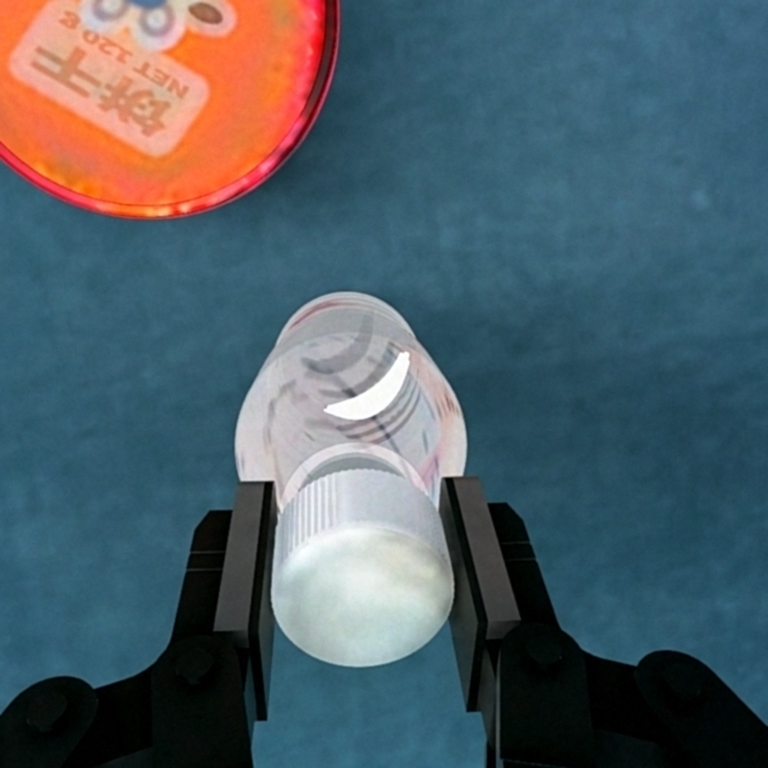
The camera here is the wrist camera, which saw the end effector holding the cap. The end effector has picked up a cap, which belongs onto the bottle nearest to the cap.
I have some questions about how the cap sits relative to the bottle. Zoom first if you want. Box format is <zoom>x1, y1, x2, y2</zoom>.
<zoom>160, 340, 500, 680</zoom>
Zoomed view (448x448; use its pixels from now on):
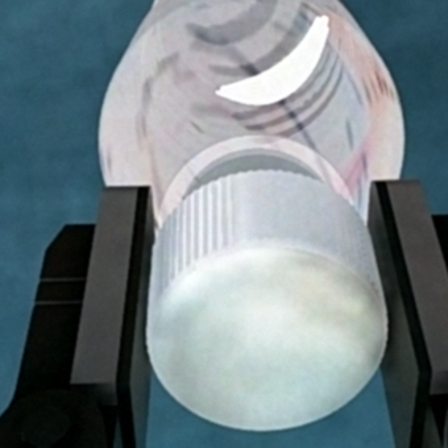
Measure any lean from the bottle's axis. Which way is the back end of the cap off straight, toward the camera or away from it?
Away from the camera, by 14°.
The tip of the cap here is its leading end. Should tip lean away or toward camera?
away
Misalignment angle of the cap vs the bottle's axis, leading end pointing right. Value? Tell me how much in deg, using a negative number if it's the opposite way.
0
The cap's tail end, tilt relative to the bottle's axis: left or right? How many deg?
0 deg
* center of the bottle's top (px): (257, 232)
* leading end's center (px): (262, 262)
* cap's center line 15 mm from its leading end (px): (267, 331)
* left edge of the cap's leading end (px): (151, 271)
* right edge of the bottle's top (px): (357, 225)
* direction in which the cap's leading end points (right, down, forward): [-0.07, -0.43, 0.90]
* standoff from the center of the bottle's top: 12.6 mm
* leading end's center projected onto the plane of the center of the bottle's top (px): (260, 231)
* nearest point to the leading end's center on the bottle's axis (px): (259, 263)
